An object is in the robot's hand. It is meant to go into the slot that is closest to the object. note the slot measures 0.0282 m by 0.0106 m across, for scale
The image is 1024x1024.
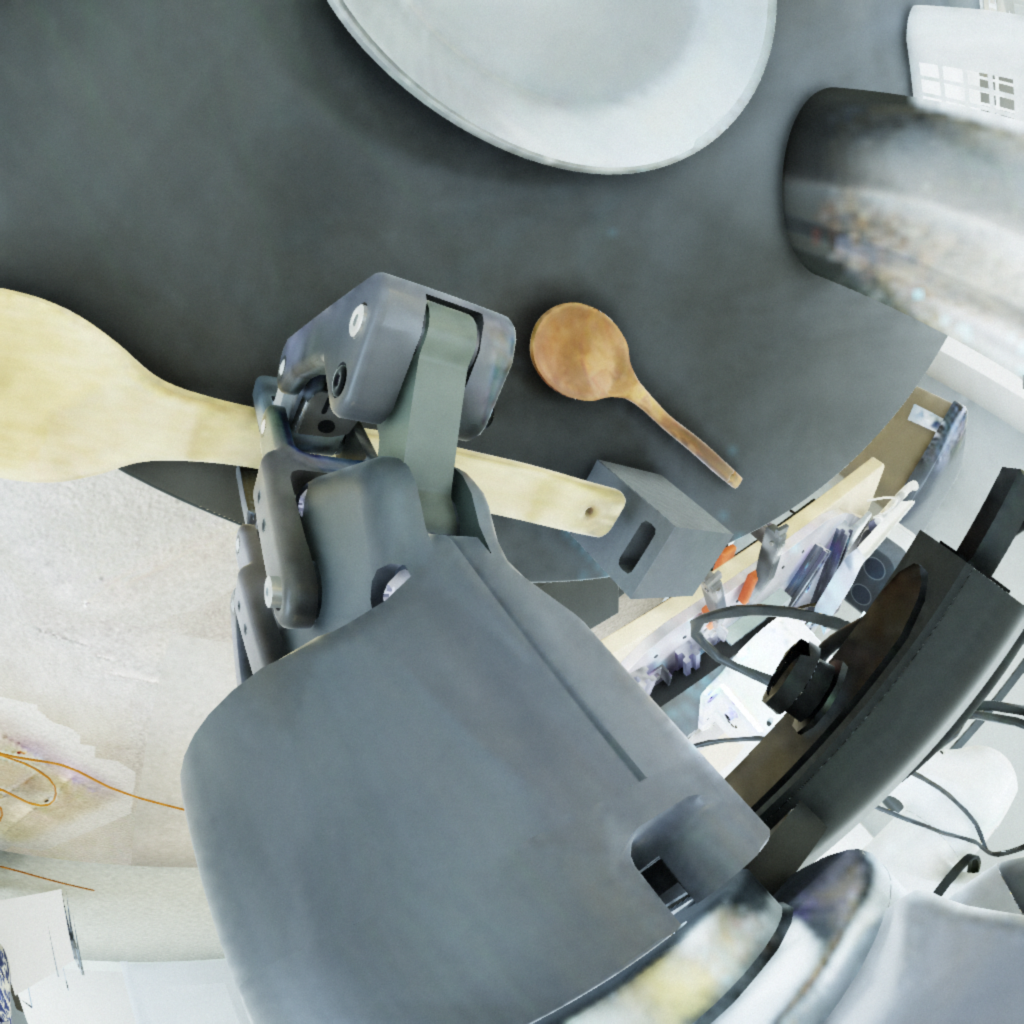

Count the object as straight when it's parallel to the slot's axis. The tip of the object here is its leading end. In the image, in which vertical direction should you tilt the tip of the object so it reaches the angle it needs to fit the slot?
Up

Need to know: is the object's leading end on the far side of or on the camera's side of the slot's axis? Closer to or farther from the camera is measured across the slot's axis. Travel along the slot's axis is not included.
far side

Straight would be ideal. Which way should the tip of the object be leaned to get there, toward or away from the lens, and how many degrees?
Away from the lens, 4°

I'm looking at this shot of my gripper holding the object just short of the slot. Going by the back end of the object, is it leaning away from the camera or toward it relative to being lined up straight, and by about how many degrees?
Away from the camera, 4°
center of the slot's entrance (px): (636, 547)
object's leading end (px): (615, 515)
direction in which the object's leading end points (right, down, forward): [0.82, 0.15, 0.55]
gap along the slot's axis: 15.1 mm
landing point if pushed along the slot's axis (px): (635, 518)
